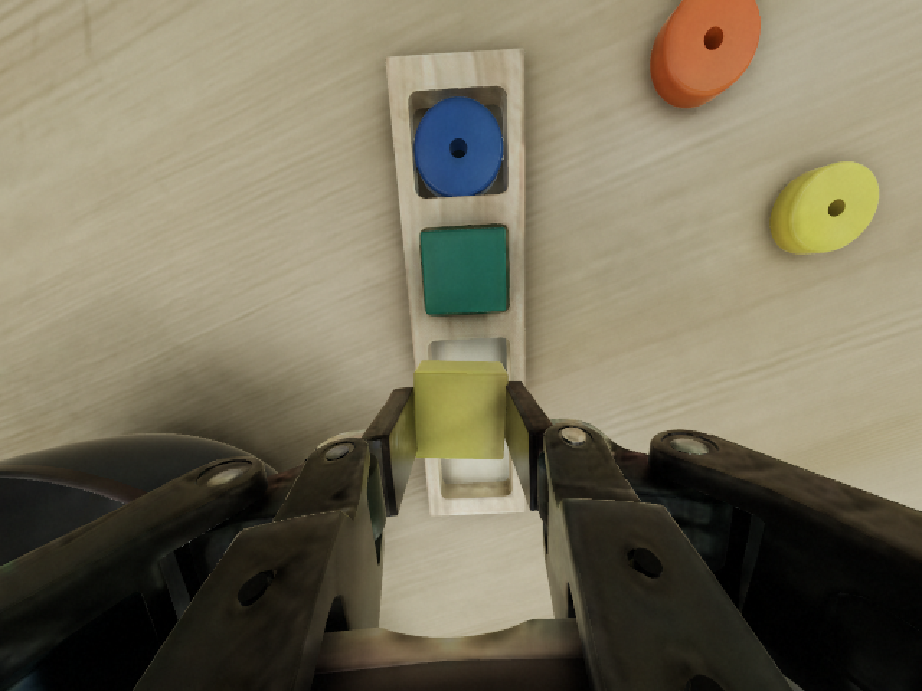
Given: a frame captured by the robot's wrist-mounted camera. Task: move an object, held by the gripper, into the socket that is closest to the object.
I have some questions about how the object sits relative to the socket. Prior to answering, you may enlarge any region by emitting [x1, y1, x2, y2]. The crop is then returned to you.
[360, 320, 520, 480]
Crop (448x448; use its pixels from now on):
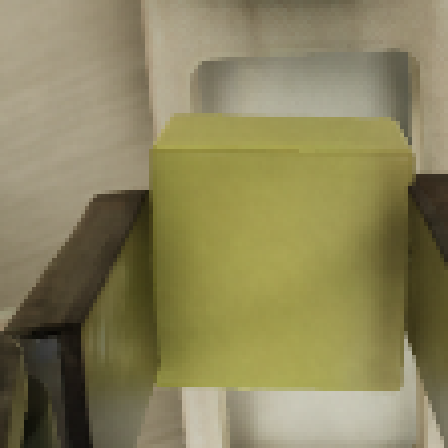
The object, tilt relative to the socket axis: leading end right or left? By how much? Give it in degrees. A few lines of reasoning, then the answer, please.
Leading end at [280, 222]
10 mm back along its center line: [280, 251]
If it were straight, that would be at [279, 254]
The difference has a component of 0.5 px right
At about 7.63 px/mm, that's 0.5 / 7.63 = 0.1 mm
Its tail end leans asin(0.1 / 10) = 1° that way, so its leading end points left
Answer: 1 degree left
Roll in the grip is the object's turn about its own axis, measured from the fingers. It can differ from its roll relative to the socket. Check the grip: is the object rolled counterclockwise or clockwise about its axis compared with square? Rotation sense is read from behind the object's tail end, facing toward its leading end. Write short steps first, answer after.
Across its leading end, its midline runs from [169, 220] to [390, 224]
Square in the fingers, that would run from [170, 229] to [390, 215]
So it's rolled about 5° clockwise
Answer: Clockwise
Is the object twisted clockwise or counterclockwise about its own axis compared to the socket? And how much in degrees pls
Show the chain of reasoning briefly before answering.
Across its leading end, its midline runs from [169, 220] to [390, 224]
Matched to the socket, that would run from [170, 228] to [390, 216]
So it's rolled about 4° clockwise
Answer: 4 degrees clockwise
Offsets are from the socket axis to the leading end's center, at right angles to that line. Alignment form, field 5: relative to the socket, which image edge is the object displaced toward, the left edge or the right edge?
Left edge
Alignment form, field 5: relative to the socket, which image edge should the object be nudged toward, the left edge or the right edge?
Right edge
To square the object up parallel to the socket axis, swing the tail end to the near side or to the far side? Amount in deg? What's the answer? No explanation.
2 degrees to the far side
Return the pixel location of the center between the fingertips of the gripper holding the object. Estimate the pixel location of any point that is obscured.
[279, 251]
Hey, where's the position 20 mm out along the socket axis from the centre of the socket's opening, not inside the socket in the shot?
[313, 207]
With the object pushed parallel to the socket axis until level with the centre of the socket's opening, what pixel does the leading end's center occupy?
[281, 161]
